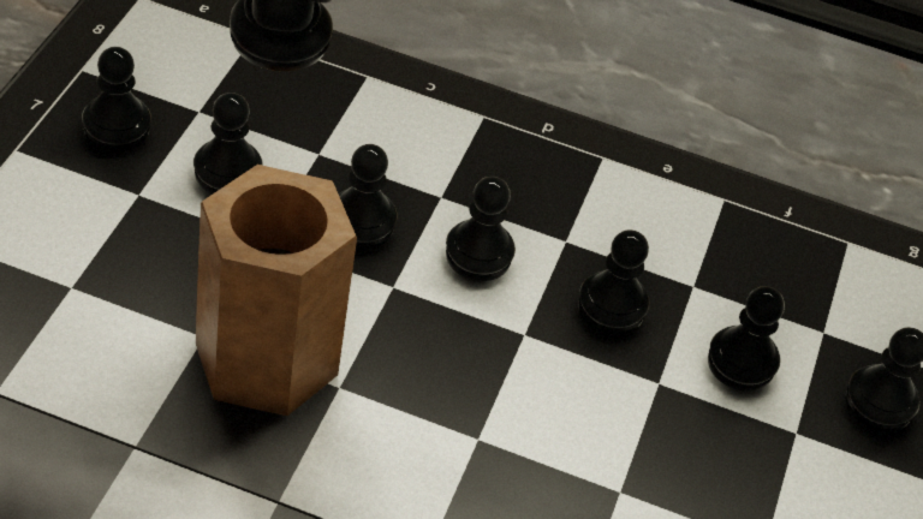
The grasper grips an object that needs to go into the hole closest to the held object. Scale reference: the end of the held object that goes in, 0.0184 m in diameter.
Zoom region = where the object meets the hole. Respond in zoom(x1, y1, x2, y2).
zoom(90, 0, 470, 380)
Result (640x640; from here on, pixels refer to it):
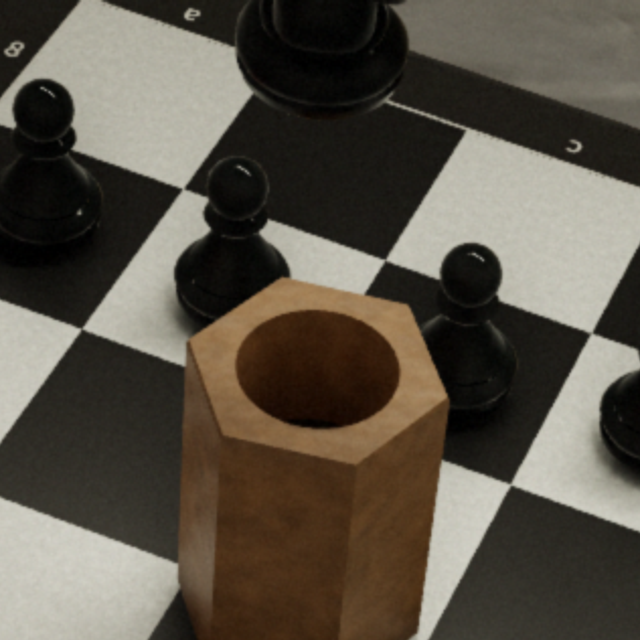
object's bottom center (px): (319, 70)
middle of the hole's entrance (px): (318, 368)
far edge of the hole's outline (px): (322, 310)
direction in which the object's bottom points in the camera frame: [-0.15, 0.68, 0.72]
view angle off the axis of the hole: 44°
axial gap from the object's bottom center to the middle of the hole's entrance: 40.1 mm
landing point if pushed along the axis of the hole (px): (298, 331)

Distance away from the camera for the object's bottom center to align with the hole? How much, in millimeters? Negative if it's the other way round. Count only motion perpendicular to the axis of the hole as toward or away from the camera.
-5.8

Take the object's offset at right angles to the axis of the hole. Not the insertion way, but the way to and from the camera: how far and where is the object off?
5.8 mm too far from the camera

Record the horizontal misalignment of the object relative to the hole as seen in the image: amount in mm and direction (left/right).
2.6 mm left

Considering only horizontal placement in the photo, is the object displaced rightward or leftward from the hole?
It's displaced leftward.

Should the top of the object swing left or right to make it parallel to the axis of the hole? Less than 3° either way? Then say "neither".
neither

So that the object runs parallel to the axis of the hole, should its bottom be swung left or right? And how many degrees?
right, 1°
